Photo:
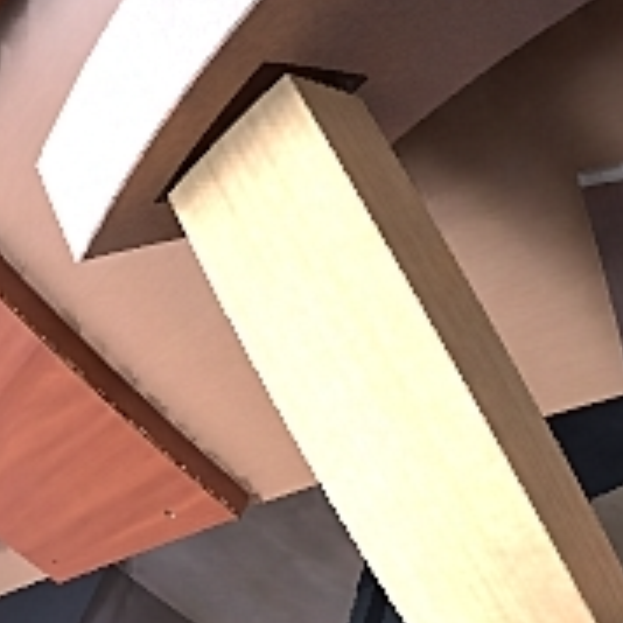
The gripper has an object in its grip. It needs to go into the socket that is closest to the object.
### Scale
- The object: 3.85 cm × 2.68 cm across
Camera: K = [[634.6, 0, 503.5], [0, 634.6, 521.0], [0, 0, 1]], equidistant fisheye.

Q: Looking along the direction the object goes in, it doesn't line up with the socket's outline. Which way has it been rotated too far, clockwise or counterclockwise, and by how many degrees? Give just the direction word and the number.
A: clockwise 9
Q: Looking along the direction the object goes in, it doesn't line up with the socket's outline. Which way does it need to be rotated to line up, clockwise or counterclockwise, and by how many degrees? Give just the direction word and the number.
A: counterclockwise 9
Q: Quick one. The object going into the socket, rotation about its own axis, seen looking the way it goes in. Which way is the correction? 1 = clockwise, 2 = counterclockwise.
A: 2
